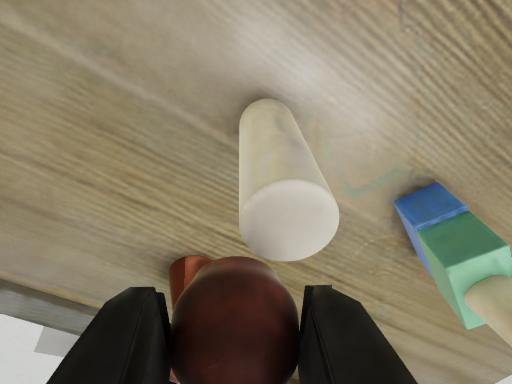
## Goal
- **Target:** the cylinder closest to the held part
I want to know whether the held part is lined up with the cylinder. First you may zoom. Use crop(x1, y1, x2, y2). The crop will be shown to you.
crop(90, 74, 400, 384)
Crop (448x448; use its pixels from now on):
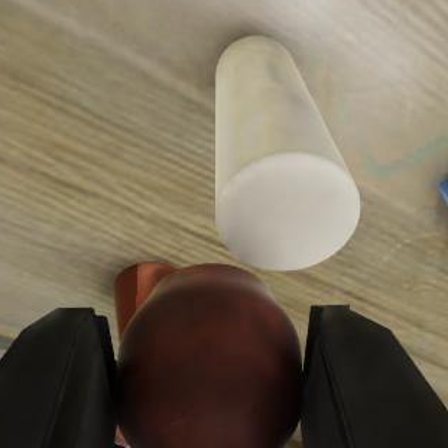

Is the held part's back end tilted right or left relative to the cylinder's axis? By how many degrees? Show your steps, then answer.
Leading end at x=211, y=309
20 mm back along its center line: x=209, y=408
If it were straight, that would be at x=209, y=408
The difference has a component of 0.1 px left
At about 6.22 px/mm, that's 0.1 / 6.22 = 0.0 mm
Its back end leans asin(0.0 / 20) = 0° that way
Final answer: 0°

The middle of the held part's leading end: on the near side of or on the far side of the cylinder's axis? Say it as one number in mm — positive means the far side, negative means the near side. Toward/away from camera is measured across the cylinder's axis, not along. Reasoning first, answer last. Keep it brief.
Leading end at x=211, y=309, cylinder at x=288, y=219
Gap along the axis ≈ 8.8 mm
Pushed straight on, it lands at x=211, y=277
Its miss has a component of 51.4 px to the far side
Scale that way ≈ 3.65 px/mm
Offset = 51.4 / 3.65 = 14.1 mm
Final answer: 14.1

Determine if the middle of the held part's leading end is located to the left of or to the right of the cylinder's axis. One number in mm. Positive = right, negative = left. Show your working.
Leading end at x=211, y=309, cylinder at x=288, y=219
Gap along the axis ≈ 8.8 mm
Pushed straight on, it lands at x=211, y=277
Its miss has a component of 81.7 px left
Scale that way ≈ 4.78 px/mm
Offset = 81.7 / 4.78 = 17.1 mm
Final answer: -17.1

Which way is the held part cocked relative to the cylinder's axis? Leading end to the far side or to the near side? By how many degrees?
1° to the near side

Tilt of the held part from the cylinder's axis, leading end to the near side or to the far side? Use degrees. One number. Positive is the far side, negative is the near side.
-1
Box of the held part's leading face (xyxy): [145, 261, 275, 351]
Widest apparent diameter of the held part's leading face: 131 px
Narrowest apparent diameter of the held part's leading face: 89 px
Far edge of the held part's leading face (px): x=218, y=350
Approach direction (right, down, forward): [-0.04, -0.51, 0.86]
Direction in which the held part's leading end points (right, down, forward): [-0.04, -0.52, 0.85]
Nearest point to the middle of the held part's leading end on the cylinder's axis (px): x=295, y=248
